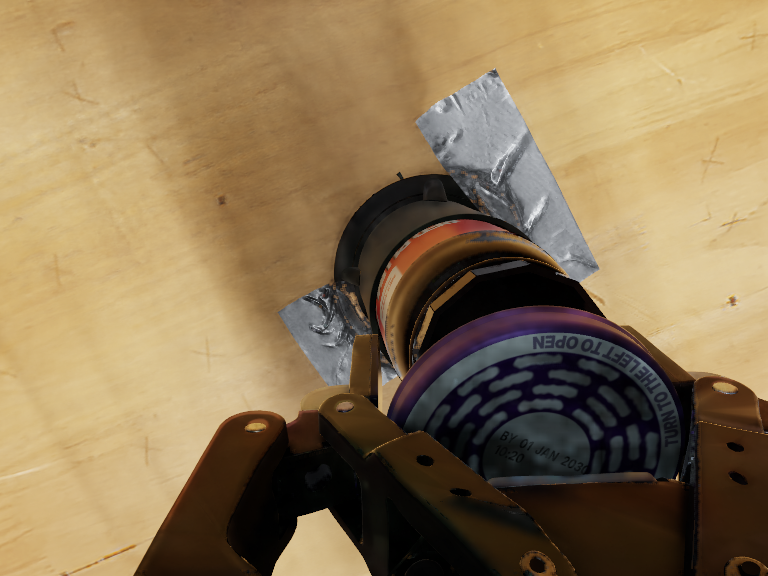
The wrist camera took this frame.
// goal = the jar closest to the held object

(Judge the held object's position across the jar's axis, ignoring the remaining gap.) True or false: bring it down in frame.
False

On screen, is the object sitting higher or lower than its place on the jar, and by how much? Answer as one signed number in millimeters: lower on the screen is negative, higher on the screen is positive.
-4.2 mm

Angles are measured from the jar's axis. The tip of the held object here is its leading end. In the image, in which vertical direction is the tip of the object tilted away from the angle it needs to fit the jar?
Up

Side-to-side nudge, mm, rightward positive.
9.5 mm

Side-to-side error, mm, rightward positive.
-9.5 mm

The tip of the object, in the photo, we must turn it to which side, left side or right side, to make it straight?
left

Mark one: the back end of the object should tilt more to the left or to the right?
right
